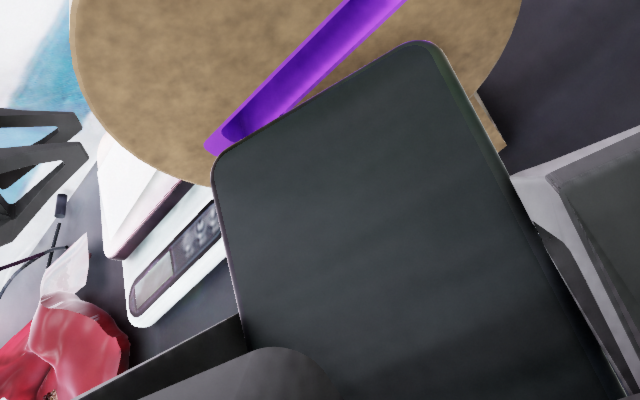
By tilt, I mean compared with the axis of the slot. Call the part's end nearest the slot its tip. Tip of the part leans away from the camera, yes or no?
No
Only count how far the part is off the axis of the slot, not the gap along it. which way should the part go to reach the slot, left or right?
right
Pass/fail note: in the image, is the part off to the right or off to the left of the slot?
Off to the left
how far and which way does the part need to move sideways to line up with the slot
3.5 mm right
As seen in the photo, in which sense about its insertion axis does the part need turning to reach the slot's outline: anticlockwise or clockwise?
anticlockwise
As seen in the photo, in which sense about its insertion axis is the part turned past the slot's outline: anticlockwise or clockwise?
clockwise
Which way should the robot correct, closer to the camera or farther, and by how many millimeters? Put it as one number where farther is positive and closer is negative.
-3.0 mm
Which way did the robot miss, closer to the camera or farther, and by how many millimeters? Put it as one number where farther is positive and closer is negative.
+3.0 mm
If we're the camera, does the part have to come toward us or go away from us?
toward us
